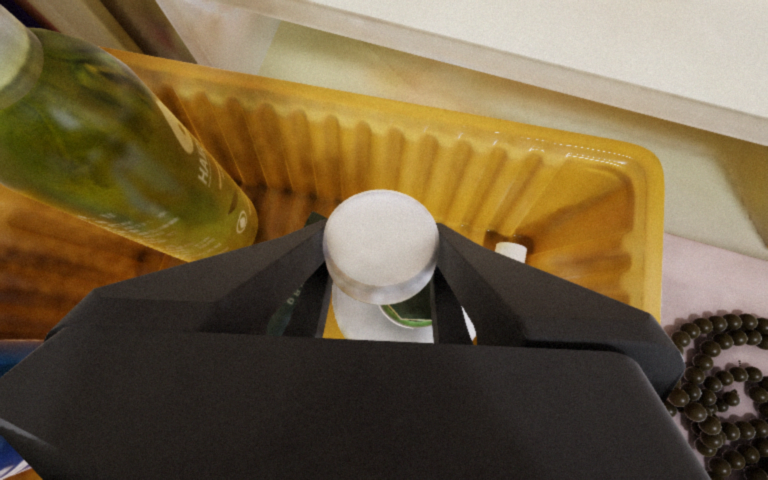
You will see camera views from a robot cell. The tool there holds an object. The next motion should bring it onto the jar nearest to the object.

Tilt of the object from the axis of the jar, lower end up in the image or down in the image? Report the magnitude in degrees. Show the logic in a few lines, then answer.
Lower end at x=381, y=252
10 mm back along its center line: x=381, y=234
If it were straight, that would be at x=380, y=243
The difference has a component of 9.9 px up in the image
At about 3.67 px/mm, that's 9.9 / 3.67 = 2.7 mm
Its upper end leans asin(2.7 / 10) = 16° that way, so its lower end points down in the image
Answer: down, 16°
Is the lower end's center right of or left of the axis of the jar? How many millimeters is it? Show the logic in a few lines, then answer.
Lower end at x=381, y=252, jar at x=419, y=280
Gap along the axis ≈ 15.3 mm
Pushed straight on, it lands at x=381, y=263
Its miss has a component of 37.5 px left
Scale that way ≈ 3.1 px/mm
Offset = 37.5 / 3.1 = 12.1 mm
Answer: left, 12.1 mm
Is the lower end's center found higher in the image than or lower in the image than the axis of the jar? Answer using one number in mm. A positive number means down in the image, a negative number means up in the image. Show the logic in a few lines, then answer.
Lower end at x=381, y=252, jar at x=419, y=280
Gap along the axis ≈ 15.3 mm
Pushed straight on, it lands at x=381, y=263
Its miss has a component of 16.9 px up in the image
Scale that way ≈ 3.06 px/mm
Offset = 16.9 / 3.06 = 5.5 mm
Answer: -5.5
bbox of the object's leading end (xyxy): [325, 206, 436, 305]
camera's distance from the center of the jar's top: 12.5 cm
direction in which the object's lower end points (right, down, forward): [-0.01, 0.51, 0.86]
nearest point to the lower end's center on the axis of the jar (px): x=423, y=271
